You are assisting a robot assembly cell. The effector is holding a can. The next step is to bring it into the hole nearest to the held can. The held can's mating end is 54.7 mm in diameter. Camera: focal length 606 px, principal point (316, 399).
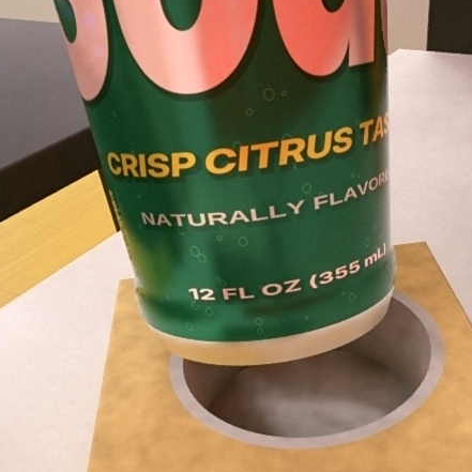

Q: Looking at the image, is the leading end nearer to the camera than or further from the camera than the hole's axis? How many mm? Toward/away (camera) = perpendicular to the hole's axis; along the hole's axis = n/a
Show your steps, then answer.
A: Leading end at (272, 310), hole at (306, 347)
Gap along the axis ≈ 8.4 mm
Pushed straight in, it lands at (276, 340)
Its miss has a component of 9.5 px further from the camera
Scale that way ≈ 2.72 px/mm
Offset = 9.5 / 2.72 = 3.5 mm
Answer: further, 3.5 mm

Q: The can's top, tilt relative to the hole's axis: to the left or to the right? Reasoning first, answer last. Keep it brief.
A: Leading end at (272, 310)
50 mm back along its center line: (231, 49)
If it were straight, that would be at (239, 57)
The difference has a component of 9.1 px to the left
At about 5.9 px/mm, that's 9.1 / 5.9 = 1.5 mm
Its top leans asin(1.5 / 50) = 2° that way, so its leading end points to the right
Answer: left

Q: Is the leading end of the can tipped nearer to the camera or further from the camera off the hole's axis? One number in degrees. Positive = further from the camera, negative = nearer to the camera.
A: -12

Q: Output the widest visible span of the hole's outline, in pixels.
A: 249 px

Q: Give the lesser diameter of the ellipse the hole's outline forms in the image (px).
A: 157 px

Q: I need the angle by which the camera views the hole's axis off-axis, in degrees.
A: 52°

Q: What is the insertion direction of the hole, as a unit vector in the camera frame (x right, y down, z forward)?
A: [0.06, 0.72, 0.69]

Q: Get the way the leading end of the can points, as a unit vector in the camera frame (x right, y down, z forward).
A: [0.11, 0.85, 0.52]
